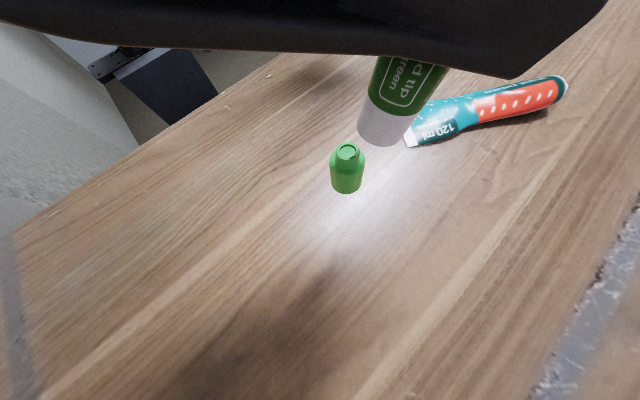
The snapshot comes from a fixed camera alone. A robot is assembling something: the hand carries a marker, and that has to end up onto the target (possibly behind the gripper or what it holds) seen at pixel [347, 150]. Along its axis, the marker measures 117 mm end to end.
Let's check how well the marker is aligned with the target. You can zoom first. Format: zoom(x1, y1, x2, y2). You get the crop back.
zoom(310, 40, 440, 170)
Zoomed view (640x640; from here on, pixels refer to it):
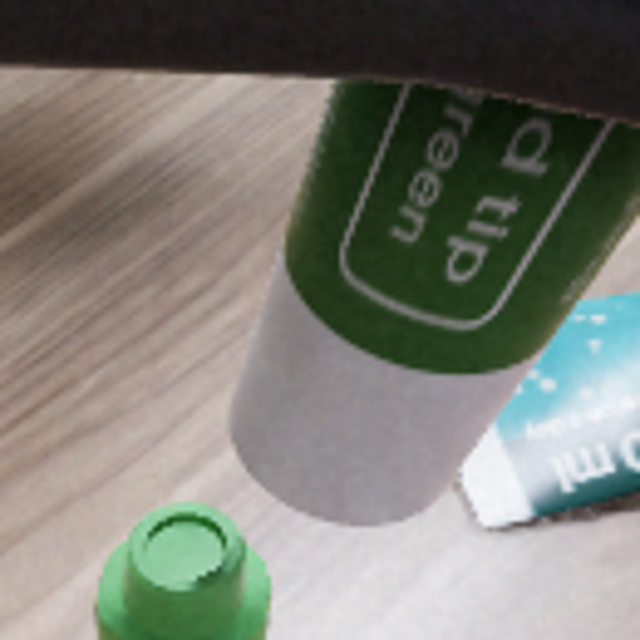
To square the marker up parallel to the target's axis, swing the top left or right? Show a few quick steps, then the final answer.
Lower end at (339, 437)
10 mm back along its center line: (396, 322)
If it were straight, that would be at (369, 322)
The difference has a component of 27.7 px right
At about 16.22 px/mm, that's 27.7 / 16.22 = 1.7 mm
Its top leans asin(1.7 / 10) = 10° that way, so its lower end points left
=> Left
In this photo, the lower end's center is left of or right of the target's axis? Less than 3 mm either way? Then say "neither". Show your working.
Lower end at (339, 437), target at (185, 545)
Gap along the axis ≈ 12.5 mm
Pushed straight on, it lands at (312, 542)
Its miss has a component of 125.5 px right
Scale that way ≈ 11.63 px/mm
Offset = 125.5 / 11.63 = 10.8 mm
=> Right
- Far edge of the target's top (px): (194, 497)
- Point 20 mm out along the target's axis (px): (195, 362)
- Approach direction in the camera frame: [0.10, 0.38, 0.92]
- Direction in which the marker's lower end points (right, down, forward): [-0.07, 0.38, 0.92]
